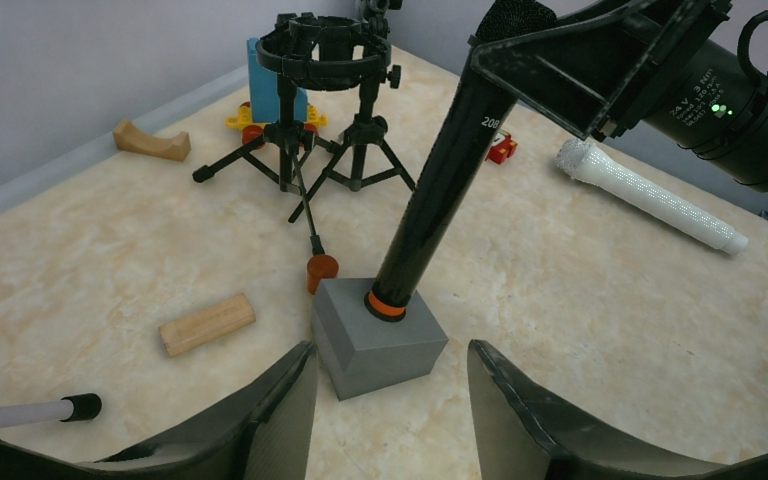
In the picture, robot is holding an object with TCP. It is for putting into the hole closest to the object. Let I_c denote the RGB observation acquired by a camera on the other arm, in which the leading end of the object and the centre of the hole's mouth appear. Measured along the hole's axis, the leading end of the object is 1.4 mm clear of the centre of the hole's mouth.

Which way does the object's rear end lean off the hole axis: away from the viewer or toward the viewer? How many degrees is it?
away, 4 degrees
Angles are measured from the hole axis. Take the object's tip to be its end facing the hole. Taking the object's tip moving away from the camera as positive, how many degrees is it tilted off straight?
-4°
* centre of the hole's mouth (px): [385, 305]
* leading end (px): [385, 303]
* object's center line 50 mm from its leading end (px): [408, 255]
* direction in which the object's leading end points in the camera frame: [-0.36, 0.81, 0.47]
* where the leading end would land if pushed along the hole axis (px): [385, 304]
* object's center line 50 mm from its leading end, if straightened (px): [408, 257]
